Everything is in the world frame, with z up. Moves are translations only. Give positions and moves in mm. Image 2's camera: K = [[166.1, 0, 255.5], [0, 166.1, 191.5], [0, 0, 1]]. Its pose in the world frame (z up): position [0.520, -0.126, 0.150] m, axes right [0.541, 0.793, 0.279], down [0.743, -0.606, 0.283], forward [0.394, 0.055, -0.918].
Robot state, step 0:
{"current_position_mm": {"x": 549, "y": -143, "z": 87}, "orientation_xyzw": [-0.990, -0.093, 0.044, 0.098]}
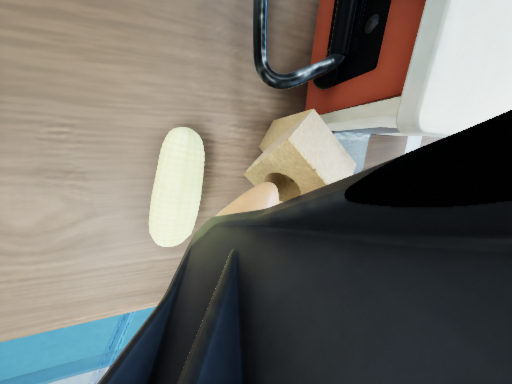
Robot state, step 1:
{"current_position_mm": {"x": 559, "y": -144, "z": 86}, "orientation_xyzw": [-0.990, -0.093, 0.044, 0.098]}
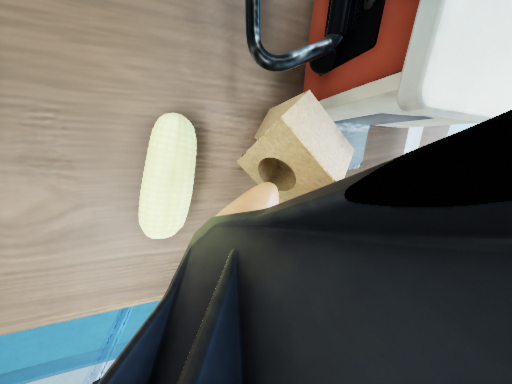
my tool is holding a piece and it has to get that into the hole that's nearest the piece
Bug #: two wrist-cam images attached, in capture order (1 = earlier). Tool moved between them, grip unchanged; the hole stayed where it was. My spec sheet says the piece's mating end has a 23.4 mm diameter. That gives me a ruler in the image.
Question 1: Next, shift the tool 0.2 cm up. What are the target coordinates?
{"x": 559, "y": -144, "z": 88}

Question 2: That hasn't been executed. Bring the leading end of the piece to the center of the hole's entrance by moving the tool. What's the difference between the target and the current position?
{"x": 2, "y": 6, "z": -10}

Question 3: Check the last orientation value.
[-0.990, -0.093, 0.044, 0.098]
